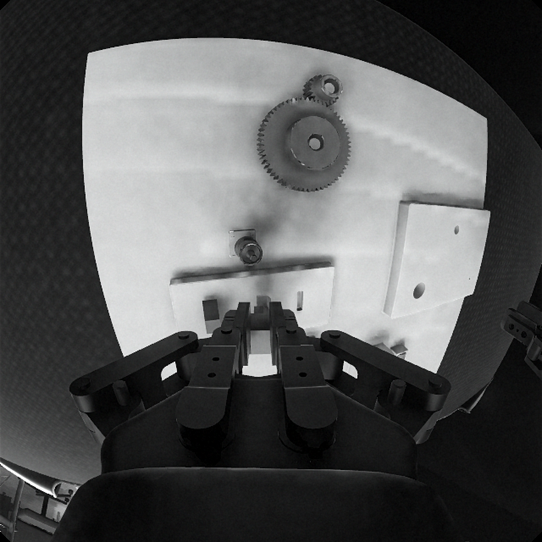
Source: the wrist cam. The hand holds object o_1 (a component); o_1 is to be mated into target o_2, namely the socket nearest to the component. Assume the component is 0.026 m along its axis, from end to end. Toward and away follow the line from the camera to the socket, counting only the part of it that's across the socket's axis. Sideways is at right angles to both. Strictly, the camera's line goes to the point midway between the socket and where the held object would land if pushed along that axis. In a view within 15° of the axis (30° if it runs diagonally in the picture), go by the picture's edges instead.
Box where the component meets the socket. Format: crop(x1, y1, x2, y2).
crop(210, 270, 310, 370)
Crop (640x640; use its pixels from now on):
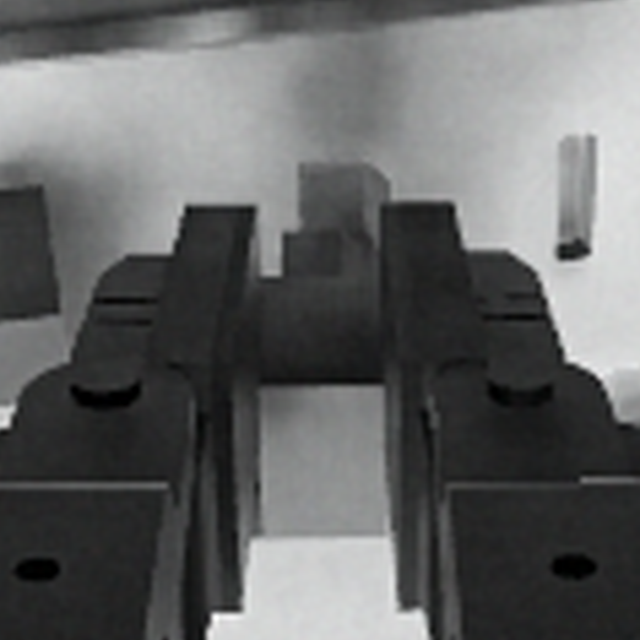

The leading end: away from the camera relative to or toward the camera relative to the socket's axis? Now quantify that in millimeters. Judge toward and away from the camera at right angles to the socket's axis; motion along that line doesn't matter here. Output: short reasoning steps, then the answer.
Leading end at [323, 291], socket at [346, 234]
Gap along the axis ≈ 6.2 mm
Pushed straight in, it lands at [310, 262]
Its miss has a component of 9.4 px away from the camera
Scale that way ≈ 7.68 px/mm
Offset = 9.4 / 7.68 = 1.2 mm
Final answer: Away, 1.2 mm

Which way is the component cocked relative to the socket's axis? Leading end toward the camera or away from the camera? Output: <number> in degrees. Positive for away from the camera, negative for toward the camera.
-3

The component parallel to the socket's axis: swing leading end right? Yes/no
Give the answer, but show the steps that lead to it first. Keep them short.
Leading end at [323, 291]
20 mm back along its center line: [323, 422]
If it were straight, that would be at [373, 393]
The difference has a component of 58.1 px left
At about 10.29 px/mm, that's 58.1 / 10.29 = 5.6 mm
Its rear end leans asin(5.6 / 20) = 16° that way, so its leading end points right
Final answer: No

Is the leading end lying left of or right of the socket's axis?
Left

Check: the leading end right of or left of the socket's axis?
Left
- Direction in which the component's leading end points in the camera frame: [-0.03, -0.50, 0.86]
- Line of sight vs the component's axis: 40 degrees
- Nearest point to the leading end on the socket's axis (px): [361, 261]
